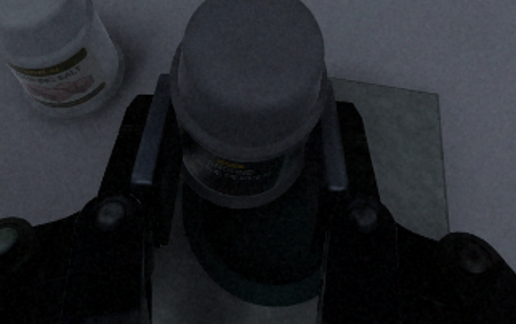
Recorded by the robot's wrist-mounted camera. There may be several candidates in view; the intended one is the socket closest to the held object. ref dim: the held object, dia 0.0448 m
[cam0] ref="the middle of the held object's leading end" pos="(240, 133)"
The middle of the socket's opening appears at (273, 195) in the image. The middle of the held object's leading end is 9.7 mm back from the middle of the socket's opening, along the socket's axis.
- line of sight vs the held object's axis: 16 degrees
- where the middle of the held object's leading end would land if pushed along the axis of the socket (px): (239, 141)
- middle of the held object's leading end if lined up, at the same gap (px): (276, 189)
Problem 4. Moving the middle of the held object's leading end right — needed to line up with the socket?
yes
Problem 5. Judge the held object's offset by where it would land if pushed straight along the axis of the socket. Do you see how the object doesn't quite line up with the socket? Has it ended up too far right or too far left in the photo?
It's ended up too far left.
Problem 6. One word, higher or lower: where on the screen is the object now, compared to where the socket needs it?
higher
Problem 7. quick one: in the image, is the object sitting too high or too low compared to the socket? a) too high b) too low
a
